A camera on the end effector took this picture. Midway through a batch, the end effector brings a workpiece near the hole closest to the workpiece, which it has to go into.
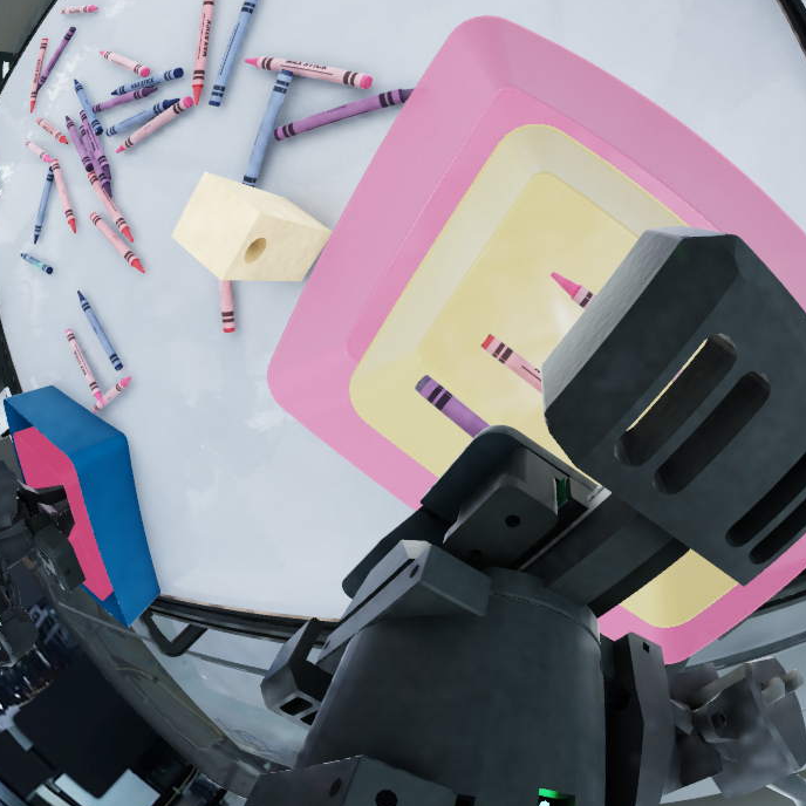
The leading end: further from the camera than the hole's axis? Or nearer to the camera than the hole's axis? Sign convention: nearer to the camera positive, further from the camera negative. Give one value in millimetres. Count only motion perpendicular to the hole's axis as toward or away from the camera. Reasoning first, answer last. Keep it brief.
Leading end at (420, 381), hole at (255, 250)
Gap along the axis ≈ 92.6 mm
Pushed straight in, it lands at (258, 252)
Its miss has a component of 3.8 px further from the camera
Scale that way ≈ 1.1 px/mm
Offset = 3.8 / 1.1 = 3.5 mm
=> -3.5
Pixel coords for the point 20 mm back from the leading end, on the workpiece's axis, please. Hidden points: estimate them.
(458, 413)
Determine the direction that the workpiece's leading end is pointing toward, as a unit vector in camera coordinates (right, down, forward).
[-0.76, -0.63, 0.16]
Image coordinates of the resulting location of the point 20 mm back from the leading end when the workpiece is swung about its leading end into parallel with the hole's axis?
(459, 412)
